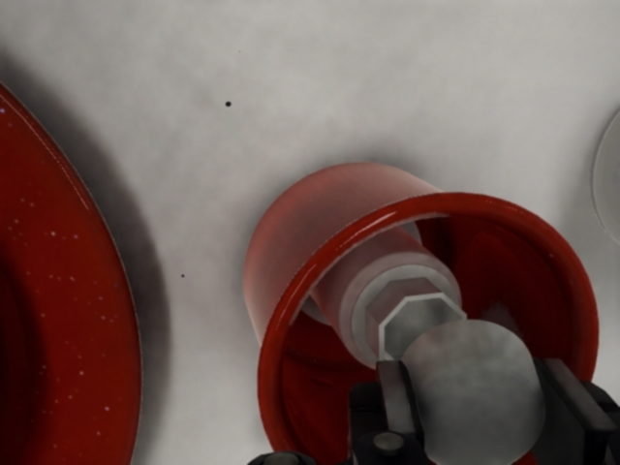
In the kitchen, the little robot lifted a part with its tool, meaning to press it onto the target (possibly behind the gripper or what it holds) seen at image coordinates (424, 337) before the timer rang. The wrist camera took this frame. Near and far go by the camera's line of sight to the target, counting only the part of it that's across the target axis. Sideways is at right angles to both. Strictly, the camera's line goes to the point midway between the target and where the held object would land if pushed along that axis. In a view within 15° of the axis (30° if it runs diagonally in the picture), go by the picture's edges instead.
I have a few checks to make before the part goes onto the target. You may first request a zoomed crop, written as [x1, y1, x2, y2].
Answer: [330, 225, 570, 465]
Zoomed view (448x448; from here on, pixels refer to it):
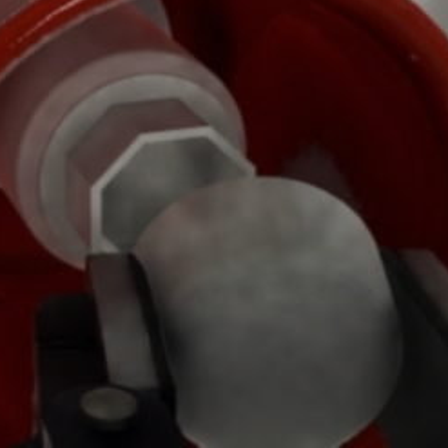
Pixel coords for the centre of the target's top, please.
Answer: [175, 210]
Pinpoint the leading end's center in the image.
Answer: [251, 289]
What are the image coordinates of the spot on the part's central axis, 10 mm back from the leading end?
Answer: [267, 338]
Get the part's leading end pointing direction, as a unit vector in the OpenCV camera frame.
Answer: [0.02, -0.39, 0.92]
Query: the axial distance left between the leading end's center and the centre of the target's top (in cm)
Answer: 2.43 cm
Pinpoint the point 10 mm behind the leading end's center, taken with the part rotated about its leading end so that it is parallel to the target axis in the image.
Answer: [287, 329]
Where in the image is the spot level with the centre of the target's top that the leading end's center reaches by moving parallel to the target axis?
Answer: [178, 208]
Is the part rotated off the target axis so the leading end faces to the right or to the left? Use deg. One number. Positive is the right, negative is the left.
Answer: 15
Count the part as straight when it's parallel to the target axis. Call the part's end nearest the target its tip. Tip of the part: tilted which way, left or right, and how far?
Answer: 15° to the right
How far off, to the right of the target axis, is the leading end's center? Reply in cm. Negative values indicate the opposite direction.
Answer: 0.05
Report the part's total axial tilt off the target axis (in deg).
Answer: 15°
